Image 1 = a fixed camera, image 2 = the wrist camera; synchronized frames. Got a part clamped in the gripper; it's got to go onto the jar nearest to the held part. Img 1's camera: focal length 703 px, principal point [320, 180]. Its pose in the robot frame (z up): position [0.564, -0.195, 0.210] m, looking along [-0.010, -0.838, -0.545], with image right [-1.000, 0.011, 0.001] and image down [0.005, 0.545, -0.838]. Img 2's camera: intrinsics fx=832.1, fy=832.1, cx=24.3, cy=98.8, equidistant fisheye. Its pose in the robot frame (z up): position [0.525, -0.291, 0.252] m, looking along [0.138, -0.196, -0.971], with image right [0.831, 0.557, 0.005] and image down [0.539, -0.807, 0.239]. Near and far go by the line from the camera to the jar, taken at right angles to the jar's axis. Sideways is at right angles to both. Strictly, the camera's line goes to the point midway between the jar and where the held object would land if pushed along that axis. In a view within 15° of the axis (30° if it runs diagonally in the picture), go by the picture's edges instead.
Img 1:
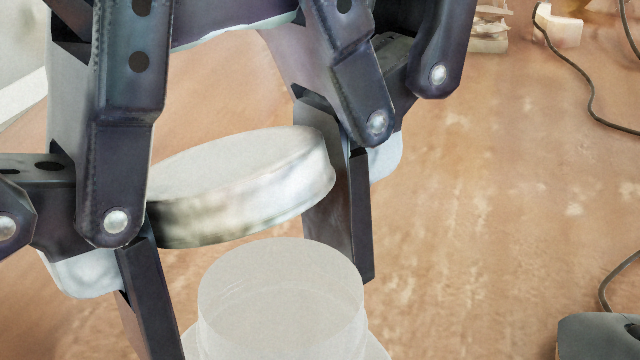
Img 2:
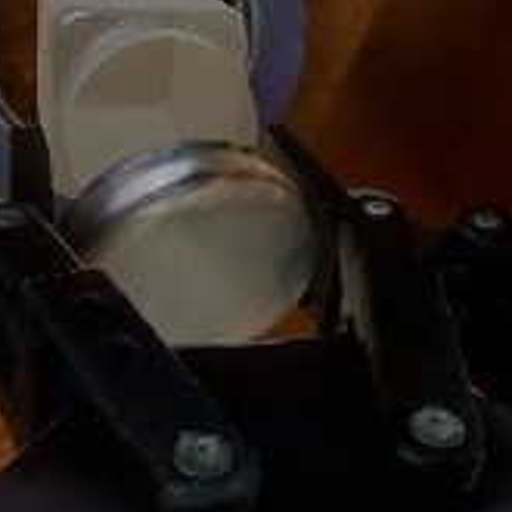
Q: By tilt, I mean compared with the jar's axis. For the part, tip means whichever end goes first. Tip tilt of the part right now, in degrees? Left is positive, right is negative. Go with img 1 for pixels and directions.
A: -13°
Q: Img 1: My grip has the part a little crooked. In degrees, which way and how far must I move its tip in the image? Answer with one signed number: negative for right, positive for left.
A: 13°
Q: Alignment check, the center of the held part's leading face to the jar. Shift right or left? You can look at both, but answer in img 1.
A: right
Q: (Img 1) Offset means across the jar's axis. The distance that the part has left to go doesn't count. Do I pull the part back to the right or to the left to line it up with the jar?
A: right
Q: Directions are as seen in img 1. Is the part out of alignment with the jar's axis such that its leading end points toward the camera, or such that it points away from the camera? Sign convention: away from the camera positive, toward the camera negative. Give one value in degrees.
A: -16
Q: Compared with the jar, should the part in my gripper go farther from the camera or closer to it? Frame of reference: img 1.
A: It should go closer to the camera.
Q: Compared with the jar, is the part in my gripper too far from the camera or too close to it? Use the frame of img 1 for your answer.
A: It's too far from the camera.
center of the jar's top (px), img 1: [281, 288]
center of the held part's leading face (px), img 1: [238, 203]
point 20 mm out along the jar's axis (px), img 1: [278, 213]
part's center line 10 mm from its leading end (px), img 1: [225, 161]
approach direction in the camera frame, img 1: [0.00, 0.84, 0.55]
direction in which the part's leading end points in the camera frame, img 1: [0.24, 0.92, 0.30]
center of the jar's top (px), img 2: [164, 134]
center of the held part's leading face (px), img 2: [180, 241]
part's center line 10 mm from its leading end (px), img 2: [192, 282]
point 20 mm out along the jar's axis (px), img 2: [184, 169]
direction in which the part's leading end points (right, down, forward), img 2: [-0.07, -0.56, 0.83]
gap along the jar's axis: 14.4 mm
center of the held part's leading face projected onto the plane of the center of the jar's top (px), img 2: [166, 211]
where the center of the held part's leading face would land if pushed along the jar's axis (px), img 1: [242, 253]
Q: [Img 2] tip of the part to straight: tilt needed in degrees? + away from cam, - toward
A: +19°
